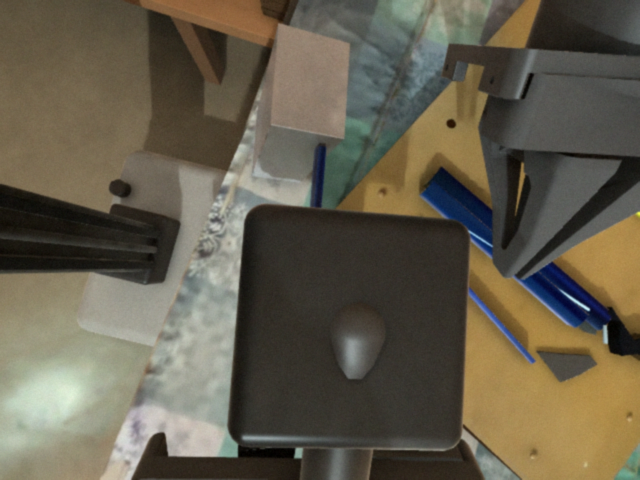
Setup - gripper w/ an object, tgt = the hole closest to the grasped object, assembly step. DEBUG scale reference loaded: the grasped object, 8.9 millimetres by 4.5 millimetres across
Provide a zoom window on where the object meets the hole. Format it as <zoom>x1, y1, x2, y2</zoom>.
<zoom>260, 100, 360, 200</zoom>
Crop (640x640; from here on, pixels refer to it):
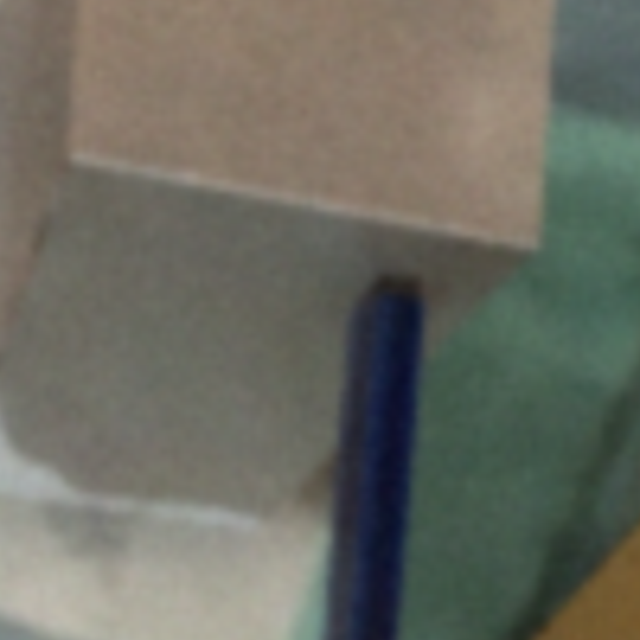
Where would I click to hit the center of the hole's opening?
[401, 301]
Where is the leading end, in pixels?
[387, 303]
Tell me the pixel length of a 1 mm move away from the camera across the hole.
4.1
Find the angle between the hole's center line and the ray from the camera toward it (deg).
69
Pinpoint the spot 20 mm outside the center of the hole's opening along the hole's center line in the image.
[387, 513]
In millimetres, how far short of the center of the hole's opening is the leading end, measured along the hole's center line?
2 mm
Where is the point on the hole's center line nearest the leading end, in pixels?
[399, 321]
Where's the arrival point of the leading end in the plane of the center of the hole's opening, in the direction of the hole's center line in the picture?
[388, 283]
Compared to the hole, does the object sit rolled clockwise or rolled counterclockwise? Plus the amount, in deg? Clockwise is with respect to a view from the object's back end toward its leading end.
Hard to tell from this view: probably between 11° clockwise and 20° counterclockwise. A closer look or another angle would help.
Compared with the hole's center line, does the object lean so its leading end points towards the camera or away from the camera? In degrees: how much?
8° towards
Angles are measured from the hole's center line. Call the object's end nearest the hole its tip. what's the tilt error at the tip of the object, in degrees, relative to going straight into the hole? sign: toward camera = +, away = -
+8°
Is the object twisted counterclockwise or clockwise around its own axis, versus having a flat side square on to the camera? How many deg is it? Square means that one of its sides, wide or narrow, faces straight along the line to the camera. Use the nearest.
Can't tell exactly from this view: somewhere between 24° clockwise and 6° counterclockwise. A closer look or another angle would help.
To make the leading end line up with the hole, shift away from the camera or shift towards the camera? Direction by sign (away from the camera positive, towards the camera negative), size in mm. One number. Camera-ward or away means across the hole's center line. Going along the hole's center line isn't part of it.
4
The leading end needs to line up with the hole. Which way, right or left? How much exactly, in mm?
1 mm right
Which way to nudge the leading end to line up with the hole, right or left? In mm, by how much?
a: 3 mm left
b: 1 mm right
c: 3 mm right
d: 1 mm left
b
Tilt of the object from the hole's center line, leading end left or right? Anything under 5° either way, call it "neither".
neither
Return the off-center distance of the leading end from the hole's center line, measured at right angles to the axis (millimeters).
4
